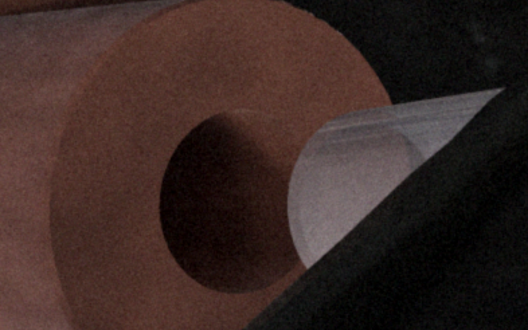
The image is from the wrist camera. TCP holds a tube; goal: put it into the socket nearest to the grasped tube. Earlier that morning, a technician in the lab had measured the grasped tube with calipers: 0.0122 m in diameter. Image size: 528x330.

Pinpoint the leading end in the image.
[370, 205]
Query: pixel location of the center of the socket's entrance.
[242, 201]
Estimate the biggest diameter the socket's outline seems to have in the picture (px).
186
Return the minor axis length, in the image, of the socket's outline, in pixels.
160
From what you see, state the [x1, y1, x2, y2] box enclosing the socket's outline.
[159, 109, 320, 294]
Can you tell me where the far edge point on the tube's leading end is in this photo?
[449, 209]
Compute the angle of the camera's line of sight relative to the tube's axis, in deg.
34
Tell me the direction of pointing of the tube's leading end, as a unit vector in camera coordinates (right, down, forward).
[-0.66, 0.16, 0.74]
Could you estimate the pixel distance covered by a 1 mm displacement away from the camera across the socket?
12.3
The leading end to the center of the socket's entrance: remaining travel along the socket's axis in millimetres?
19.0 mm
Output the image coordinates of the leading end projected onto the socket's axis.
[395, 208]
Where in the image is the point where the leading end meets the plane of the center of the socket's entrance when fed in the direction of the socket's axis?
[218, 199]
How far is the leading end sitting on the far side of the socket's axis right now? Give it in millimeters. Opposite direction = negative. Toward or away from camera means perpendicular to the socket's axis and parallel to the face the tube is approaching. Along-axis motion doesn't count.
-1.9
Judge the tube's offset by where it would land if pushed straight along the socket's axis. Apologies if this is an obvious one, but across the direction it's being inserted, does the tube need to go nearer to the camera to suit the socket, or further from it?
further
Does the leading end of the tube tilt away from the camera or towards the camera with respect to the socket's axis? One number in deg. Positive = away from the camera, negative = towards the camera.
+1
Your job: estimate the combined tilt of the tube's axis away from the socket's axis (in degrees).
5
